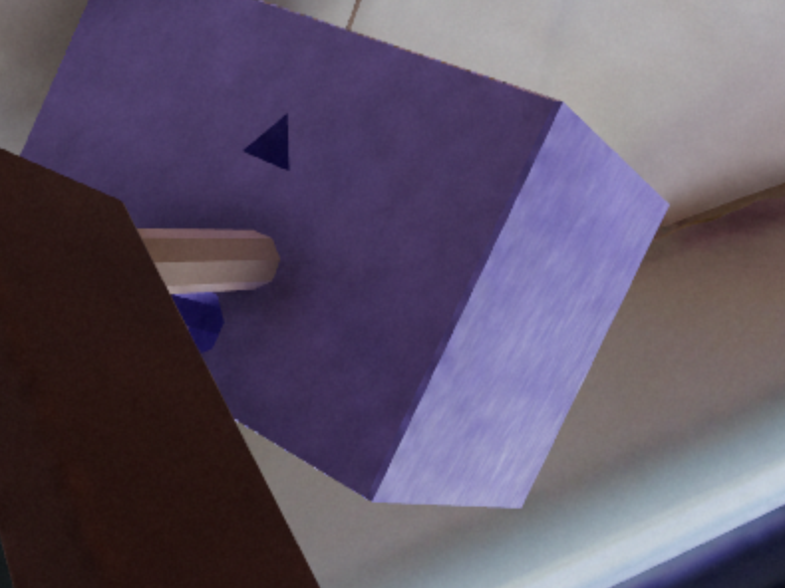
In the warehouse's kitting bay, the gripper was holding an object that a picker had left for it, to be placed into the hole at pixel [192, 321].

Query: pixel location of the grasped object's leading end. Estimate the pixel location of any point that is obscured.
(253, 259)
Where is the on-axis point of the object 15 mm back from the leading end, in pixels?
(188, 261)
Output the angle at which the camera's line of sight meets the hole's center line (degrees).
33°
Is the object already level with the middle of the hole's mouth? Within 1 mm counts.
no
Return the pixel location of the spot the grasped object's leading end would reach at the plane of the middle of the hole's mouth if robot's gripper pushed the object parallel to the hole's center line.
(268, 264)
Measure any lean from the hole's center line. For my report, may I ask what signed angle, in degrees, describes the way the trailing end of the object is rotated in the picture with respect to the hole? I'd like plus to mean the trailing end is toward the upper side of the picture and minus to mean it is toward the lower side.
-10°
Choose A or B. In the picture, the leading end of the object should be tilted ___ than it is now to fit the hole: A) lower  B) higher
A
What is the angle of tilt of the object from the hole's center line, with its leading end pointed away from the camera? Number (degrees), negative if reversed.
5
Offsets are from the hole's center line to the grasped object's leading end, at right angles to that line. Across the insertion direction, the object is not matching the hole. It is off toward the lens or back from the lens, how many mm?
Toward the lens, 7.9 mm.
